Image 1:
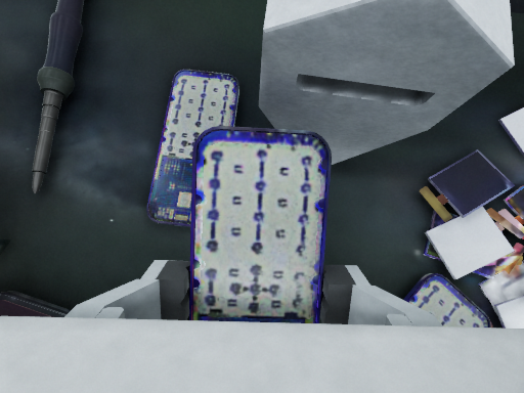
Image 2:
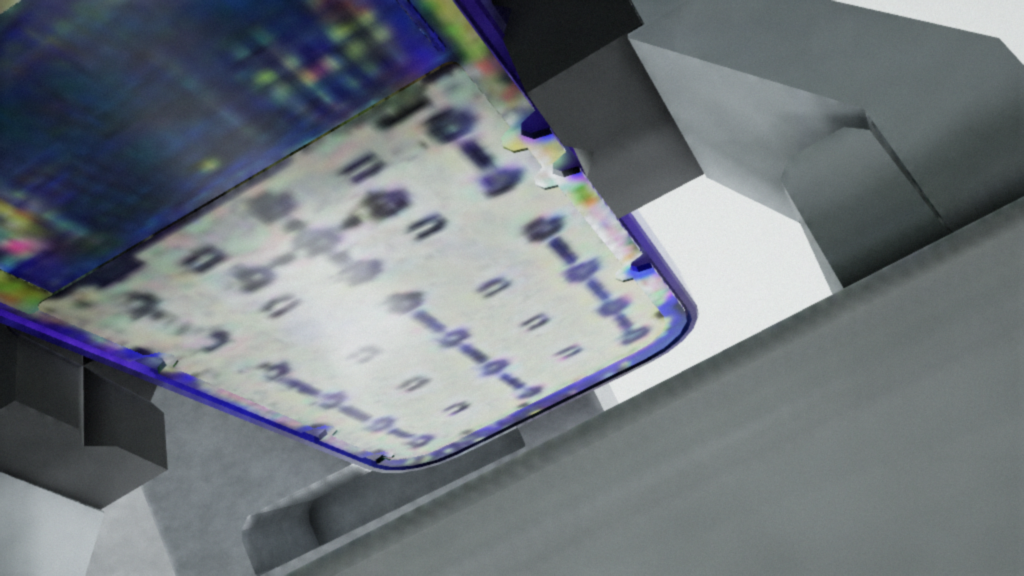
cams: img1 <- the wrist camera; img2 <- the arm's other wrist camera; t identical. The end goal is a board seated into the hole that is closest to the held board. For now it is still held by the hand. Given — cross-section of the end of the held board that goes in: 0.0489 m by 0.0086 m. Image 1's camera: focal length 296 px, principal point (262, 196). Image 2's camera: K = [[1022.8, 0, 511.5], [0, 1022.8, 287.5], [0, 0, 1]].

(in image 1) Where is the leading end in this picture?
(263, 129)
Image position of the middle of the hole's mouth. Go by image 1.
(362, 91)
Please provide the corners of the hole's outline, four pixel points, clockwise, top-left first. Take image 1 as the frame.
(298, 73), (435, 93), (420, 106), (294, 89)
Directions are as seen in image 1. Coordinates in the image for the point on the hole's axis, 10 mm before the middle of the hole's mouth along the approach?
(360, 115)
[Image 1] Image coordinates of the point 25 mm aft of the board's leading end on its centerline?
(260, 198)
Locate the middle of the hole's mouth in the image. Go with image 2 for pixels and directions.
(376, 485)
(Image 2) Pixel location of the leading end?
(545, 386)
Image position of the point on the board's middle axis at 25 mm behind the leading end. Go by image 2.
(466, 327)
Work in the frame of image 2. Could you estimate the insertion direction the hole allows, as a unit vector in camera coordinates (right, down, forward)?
[0.19, 0.11, 0.98]
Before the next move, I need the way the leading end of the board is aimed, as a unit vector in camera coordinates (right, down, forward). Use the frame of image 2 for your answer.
[0.40, 0.36, 0.84]
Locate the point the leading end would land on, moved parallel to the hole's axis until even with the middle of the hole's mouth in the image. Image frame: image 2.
(566, 388)
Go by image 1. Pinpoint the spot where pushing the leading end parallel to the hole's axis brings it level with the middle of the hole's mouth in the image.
(270, 79)
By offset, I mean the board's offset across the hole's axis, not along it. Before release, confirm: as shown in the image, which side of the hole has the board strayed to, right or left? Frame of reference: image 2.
Right
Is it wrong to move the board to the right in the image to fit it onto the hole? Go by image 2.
Yes
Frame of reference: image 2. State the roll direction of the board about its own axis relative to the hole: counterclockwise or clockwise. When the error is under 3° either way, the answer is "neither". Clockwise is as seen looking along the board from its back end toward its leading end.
neither
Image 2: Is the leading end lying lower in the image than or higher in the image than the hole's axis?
Higher
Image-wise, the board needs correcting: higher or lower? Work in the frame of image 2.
Lower
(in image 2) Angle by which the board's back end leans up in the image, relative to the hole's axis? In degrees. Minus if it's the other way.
15
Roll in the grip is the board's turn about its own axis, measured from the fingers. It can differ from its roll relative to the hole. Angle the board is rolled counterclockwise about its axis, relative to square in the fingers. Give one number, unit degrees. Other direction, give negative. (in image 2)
-1
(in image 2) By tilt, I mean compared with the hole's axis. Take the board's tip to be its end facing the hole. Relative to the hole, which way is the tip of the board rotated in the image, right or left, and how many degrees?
Right, 13 degrees
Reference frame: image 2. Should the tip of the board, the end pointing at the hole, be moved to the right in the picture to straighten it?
No
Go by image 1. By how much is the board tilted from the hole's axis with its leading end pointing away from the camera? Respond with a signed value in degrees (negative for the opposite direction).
-20
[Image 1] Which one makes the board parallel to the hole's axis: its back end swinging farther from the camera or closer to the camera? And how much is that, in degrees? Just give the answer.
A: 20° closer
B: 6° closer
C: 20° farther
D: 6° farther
A
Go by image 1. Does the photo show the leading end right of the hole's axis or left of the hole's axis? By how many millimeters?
34 mm left
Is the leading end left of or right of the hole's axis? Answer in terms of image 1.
Left
